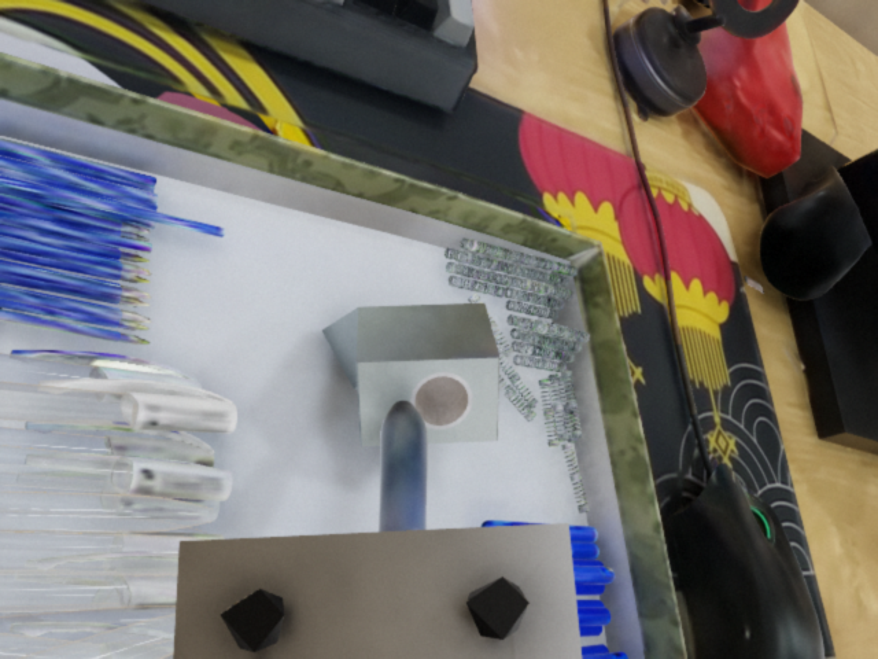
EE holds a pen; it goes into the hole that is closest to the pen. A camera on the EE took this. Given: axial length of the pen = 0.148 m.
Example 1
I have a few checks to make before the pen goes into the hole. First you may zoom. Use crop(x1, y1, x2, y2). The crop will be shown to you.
crop(320, 330, 530, 540)
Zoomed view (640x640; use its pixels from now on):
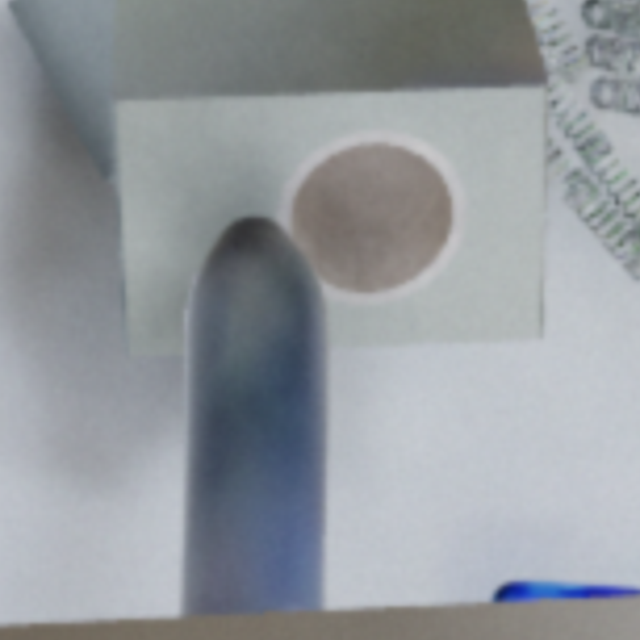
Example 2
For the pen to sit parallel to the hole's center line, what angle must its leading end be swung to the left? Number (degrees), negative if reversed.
1
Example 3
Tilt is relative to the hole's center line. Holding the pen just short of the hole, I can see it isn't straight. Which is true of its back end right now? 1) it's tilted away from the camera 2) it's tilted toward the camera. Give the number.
1
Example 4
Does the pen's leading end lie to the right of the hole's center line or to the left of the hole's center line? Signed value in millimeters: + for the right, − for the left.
-11.2
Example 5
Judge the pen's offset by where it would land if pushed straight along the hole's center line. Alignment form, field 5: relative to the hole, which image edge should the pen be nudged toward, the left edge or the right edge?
Right edge
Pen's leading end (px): [253, 242]
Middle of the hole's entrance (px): [371, 219]
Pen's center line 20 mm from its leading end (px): [256, 376]
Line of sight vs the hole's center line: 30°
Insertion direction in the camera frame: [-0.06, -0.42, 0.91]
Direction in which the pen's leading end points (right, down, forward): [-0.04, -0.51, 0.86]
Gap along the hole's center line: 3.3 mm
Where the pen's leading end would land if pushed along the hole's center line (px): [253, 224]
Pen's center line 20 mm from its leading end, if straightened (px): [259, 356]
